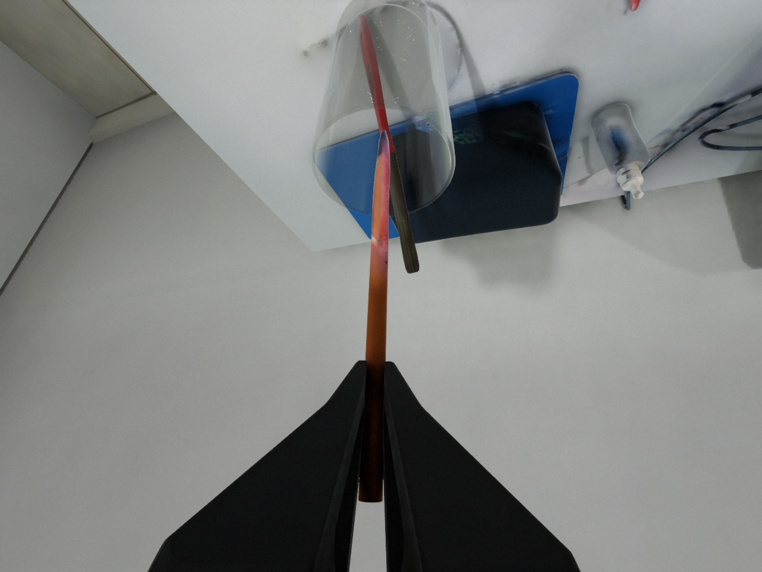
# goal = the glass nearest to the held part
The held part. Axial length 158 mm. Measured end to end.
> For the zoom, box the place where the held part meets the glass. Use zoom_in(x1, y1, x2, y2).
zoom_in(250, 0, 570, 320)
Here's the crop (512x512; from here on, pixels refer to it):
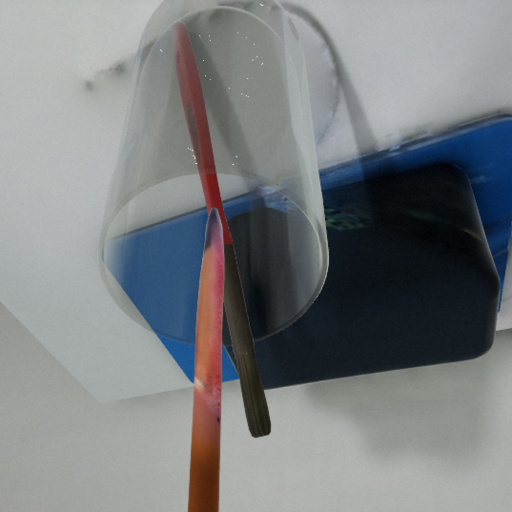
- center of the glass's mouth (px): (212, 275)
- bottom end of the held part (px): (214, 209)
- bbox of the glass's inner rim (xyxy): [104, 174, 320, 344]
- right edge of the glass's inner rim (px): (320, 279)
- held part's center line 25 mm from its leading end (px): (212, 268)
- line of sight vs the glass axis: 44.0°
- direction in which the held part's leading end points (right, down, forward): [0.03, -0.91, 0.42]
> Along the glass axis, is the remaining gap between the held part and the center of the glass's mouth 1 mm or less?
yes
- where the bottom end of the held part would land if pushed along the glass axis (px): (214, 208)
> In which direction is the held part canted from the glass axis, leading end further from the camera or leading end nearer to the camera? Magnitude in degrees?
1.5° nearer
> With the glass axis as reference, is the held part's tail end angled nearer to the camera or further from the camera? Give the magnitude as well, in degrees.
1.5° further
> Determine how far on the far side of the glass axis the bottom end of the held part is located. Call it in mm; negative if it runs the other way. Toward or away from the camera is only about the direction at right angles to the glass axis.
-27.7
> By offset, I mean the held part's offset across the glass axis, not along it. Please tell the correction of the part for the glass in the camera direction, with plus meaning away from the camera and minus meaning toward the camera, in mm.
+27.7 mm
